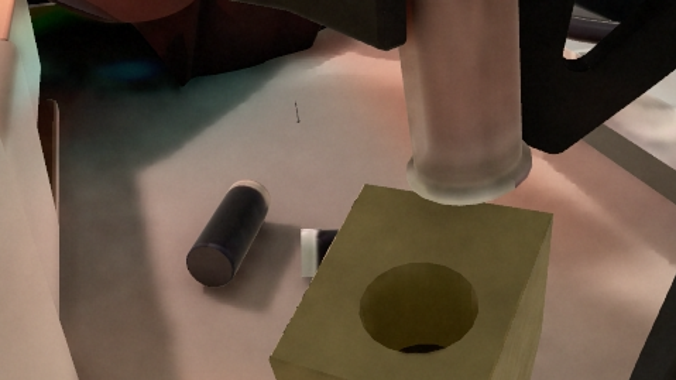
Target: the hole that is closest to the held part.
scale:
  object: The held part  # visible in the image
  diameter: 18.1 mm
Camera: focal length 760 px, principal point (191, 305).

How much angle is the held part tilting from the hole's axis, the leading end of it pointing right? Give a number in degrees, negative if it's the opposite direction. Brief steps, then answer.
Leading end at (468, 172)
20 mm back along its center line: (458, 52)
If it were straight, that would be at (466, 63)
The difference has a component of 6.5 px left
At about 7.79 px/mm, that's 6.5 / 7.79 = 0.8 mm
Its rear end leans asin(0.8 / 20) = 2° that way, so its leading end points right
Final answer: 2
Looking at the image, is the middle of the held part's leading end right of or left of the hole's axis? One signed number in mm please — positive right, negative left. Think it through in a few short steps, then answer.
Leading end at (468, 172), hole at (417, 306)
Gap along the axis ≈ 24.9 mm
Pushed straight in, it lands at (469, 274)
Its miss has a component of 54.2 px right
Scale that way ≈ 5.88 px/mm
Offset = 54.2 / 5.88 = 9.2 mm
Final answer: 9.2
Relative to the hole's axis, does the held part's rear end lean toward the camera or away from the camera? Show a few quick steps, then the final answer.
If it were straight, the held part would be seen about 47° from end-on
It's seen about 56° from end-on
Its rear end leans 56 - 47 = 9° away from the camera, so its leading end points toward the camera
Final answer: Away
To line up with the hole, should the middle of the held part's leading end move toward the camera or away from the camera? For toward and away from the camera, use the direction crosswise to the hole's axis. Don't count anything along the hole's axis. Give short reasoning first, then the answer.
Leading end at (468, 172), hole at (417, 306)
Gap along the axis ≈ 24.9 mm
Pushed straight in, it lands at (469, 274)
Its miss has a component of 28.6 px away from the camera
Scale that way ≈ 4.37 px/mm
Offset = 28.6 / 4.37 = 6.5 mm
Final answer: Toward
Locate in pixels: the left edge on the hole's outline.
(358, 309)
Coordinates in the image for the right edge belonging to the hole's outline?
(478, 302)
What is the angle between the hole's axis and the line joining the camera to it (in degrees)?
38 degrees
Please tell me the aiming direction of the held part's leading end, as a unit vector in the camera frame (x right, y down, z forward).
[0.29, 0.72, 0.63]
